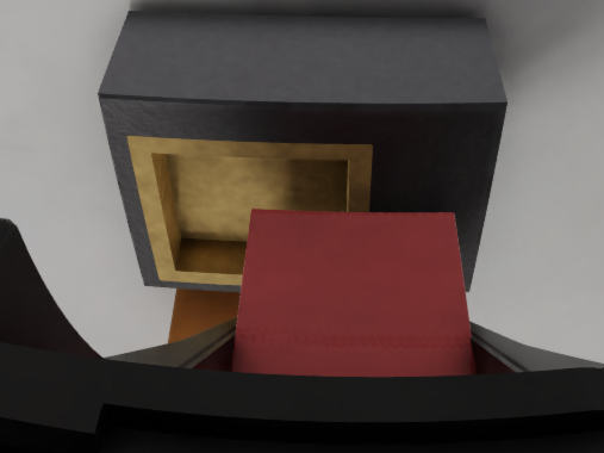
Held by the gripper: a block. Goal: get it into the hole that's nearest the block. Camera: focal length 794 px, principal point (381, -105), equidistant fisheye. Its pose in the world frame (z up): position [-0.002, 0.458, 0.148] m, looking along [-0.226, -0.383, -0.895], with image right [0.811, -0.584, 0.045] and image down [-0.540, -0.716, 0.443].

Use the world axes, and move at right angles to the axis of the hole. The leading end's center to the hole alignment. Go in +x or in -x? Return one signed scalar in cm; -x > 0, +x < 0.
1.74

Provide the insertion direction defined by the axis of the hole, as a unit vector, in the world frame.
[0.00, 0.00, -1.00]

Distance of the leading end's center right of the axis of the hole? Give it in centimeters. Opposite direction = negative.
2.13

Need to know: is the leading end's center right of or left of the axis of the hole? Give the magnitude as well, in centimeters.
Right, 2.13 cm

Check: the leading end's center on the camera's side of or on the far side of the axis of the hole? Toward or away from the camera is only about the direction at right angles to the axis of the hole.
Camera's side

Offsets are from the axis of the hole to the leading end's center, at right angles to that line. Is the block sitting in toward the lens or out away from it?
in

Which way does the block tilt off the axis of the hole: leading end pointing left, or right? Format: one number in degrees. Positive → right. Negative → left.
1

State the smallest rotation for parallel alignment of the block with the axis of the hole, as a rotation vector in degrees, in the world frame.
[3, -1, 0]

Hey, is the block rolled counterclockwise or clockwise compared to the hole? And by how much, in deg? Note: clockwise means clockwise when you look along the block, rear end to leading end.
0 degrees

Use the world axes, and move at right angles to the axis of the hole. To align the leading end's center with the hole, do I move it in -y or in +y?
+y

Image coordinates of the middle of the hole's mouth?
(254, 221)

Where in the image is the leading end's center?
(350, 274)

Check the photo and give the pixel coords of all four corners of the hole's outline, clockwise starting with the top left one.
(151, 152), (349, 160), (346, 277), (175, 270)

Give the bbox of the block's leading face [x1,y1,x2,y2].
[251, 207, 454, 326]

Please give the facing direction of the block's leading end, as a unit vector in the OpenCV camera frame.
[-0.03, -0.40, 0.92]

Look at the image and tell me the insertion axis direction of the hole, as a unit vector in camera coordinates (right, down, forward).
[-0.04, -0.44, 0.90]

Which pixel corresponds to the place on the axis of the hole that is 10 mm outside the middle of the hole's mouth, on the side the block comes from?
(251, 255)

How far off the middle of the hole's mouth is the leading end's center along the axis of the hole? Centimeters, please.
1.52 cm

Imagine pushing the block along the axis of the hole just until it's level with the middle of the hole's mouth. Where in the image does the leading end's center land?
(349, 221)

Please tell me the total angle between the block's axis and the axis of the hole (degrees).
3 degrees
